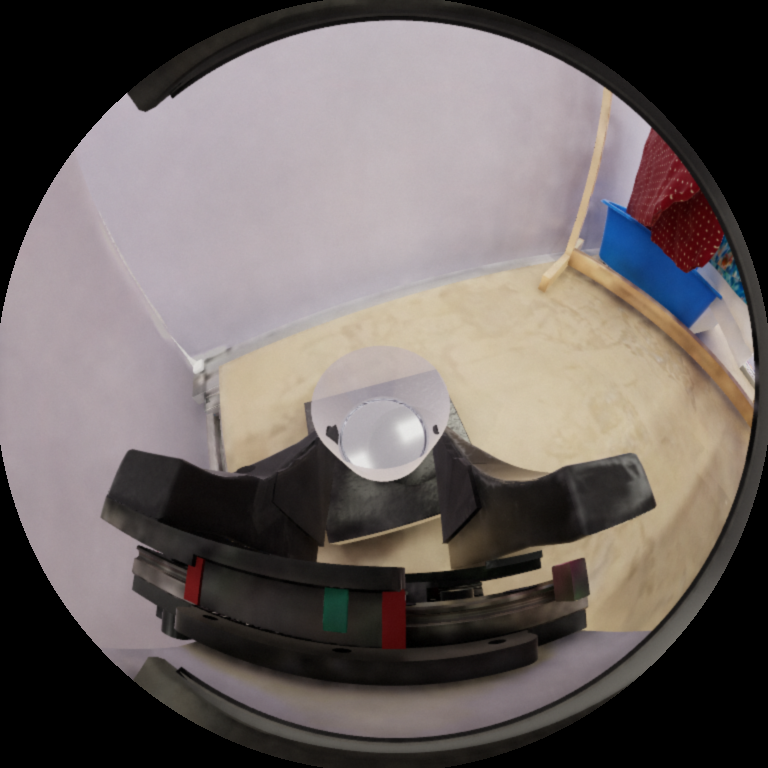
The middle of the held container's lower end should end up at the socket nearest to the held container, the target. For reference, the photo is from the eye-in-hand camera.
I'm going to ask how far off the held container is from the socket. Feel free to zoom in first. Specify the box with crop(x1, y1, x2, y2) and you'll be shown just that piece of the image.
crop(290, 310, 560, 580)
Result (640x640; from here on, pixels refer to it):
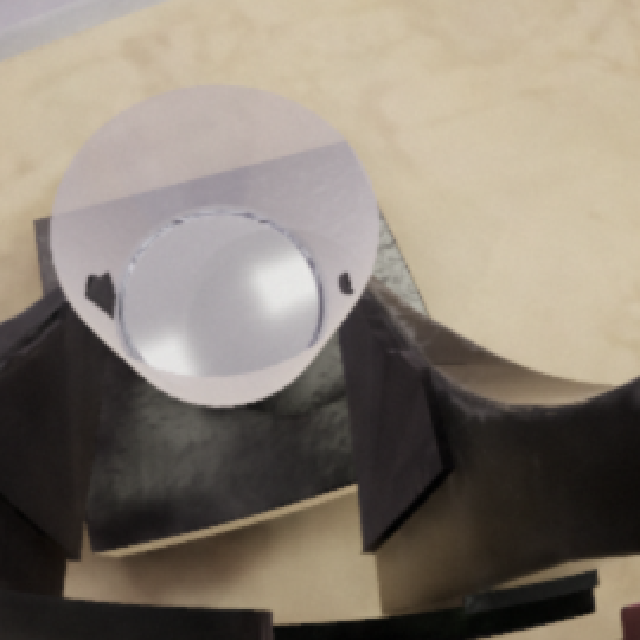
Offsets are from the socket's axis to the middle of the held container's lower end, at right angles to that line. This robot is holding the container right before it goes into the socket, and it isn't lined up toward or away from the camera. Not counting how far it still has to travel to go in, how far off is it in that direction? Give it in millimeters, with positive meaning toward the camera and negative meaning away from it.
+3.7 mm
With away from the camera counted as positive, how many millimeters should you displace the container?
3.7 mm
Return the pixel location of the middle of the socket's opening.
(283, 315)
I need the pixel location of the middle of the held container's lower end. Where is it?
(220, 301)
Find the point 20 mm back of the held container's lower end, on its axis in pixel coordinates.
(218, 269)
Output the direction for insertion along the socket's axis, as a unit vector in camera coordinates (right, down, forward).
[0.05, 0.57, 0.82]
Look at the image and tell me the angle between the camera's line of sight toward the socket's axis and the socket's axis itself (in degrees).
22.3
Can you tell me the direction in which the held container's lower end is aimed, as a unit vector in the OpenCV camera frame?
[0.03, 0.53, 0.85]
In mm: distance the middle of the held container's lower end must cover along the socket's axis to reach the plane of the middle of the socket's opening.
18.8 mm
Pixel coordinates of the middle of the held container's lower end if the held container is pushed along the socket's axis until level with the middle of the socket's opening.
(224, 329)
